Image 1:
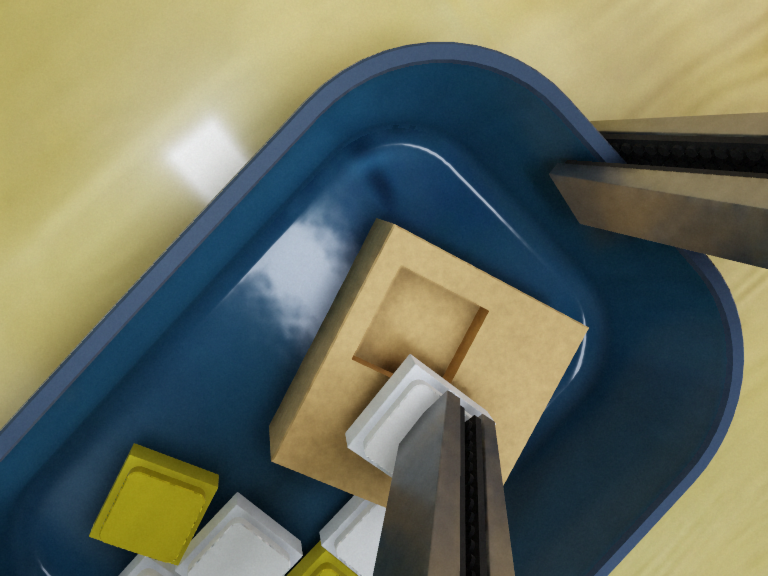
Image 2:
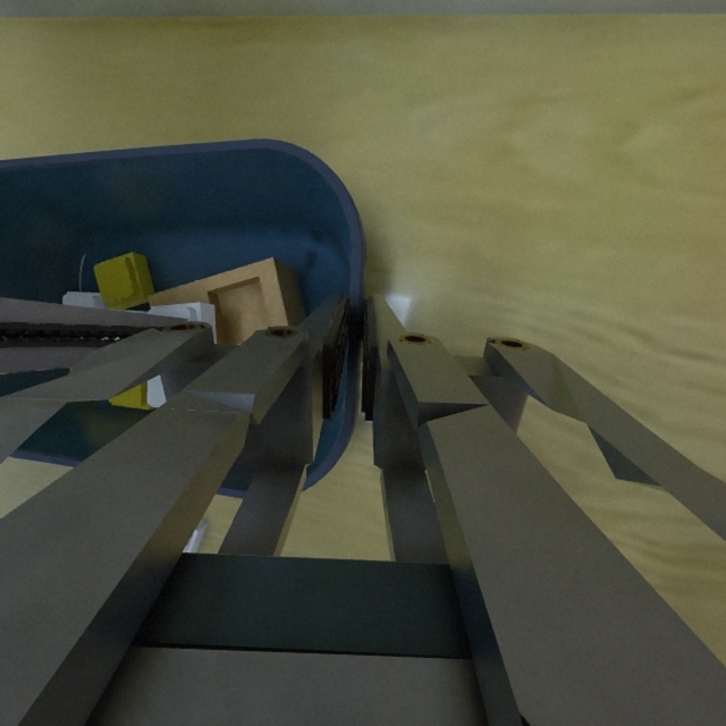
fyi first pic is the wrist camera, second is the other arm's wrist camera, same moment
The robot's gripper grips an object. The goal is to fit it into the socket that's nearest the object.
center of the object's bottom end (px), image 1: [416, 421]
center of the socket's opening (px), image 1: [421, 334]
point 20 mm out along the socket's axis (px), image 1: [438, 351]
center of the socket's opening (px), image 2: [239, 313]
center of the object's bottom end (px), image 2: [192, 336]
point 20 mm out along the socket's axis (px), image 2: [214, 308]
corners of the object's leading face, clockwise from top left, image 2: [167, 309], [214, 304], [217, 365], [170, 365]
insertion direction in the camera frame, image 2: [0.19, -0.07, 0.98]
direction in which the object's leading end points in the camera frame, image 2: [0.27, -0.04, 0.96]
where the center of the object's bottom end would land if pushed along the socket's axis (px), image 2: [206, 336]
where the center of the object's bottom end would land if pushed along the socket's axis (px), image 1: [408, 410]

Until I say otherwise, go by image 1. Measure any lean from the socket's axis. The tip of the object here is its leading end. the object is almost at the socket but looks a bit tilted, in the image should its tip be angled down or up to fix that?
its tip should be angled down.

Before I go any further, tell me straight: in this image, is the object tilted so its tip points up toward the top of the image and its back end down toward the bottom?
Yes

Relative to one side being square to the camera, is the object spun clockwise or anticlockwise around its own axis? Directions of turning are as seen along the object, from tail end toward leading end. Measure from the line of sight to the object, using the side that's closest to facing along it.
anticlockwise

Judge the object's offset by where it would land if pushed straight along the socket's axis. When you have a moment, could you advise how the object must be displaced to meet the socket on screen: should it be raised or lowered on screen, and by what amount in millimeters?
Raised, 24.5 mm

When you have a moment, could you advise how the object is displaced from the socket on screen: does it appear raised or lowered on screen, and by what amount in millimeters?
Lowered, 24.5 mm

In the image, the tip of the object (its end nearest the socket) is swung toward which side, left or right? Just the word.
right

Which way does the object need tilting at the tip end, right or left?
Left

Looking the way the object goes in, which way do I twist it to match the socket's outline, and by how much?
Counterclockwise, 10°

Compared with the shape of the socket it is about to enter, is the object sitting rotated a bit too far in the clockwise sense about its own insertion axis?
Yes
